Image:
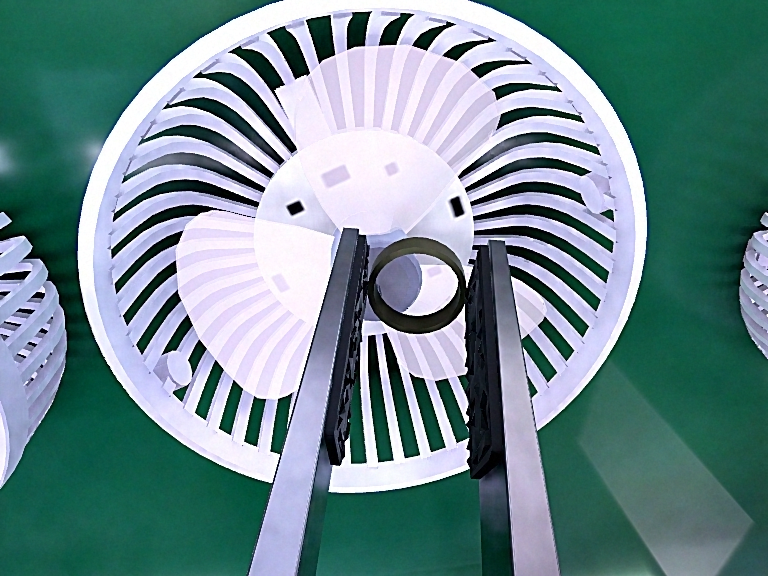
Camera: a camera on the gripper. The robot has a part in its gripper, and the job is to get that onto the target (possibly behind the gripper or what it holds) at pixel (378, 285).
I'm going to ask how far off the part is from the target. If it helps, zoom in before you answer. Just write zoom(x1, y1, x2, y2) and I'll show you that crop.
zoom(250, 120, 510, 380)
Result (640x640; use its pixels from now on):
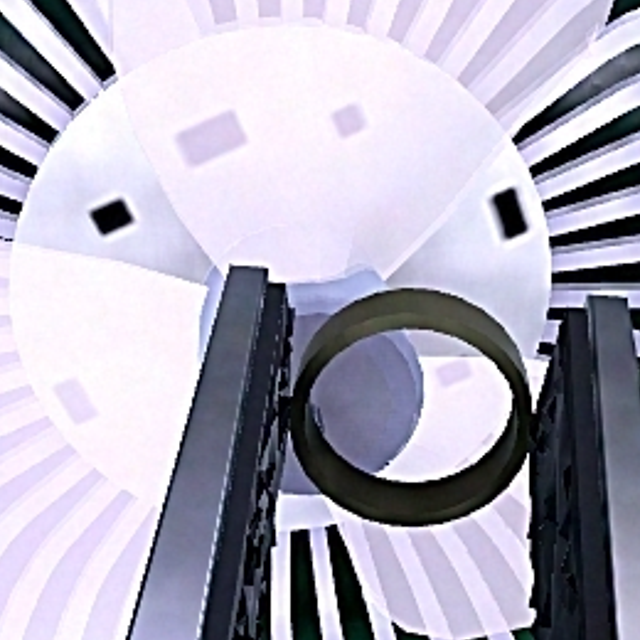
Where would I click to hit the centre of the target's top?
(315, 407)
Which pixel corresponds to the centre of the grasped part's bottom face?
(410, 396)
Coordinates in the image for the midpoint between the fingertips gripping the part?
(417, 358)
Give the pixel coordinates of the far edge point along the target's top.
(344, 494)
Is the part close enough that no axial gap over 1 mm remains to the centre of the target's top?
No
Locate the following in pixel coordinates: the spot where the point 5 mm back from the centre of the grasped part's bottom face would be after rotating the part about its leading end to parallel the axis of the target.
(418, 416)
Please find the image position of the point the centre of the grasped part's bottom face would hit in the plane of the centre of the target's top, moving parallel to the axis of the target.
(396, 359)
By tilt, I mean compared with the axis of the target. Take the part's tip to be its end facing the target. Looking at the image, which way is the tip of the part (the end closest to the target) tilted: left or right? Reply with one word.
right
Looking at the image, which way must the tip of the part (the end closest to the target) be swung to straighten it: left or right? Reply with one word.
left
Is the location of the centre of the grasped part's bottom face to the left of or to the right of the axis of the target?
Right
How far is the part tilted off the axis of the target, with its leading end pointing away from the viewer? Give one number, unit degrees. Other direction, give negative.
+4
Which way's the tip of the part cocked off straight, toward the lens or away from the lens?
Away
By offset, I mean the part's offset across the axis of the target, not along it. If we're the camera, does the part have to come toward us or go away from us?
away from us
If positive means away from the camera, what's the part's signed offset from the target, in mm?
-3.3 mm
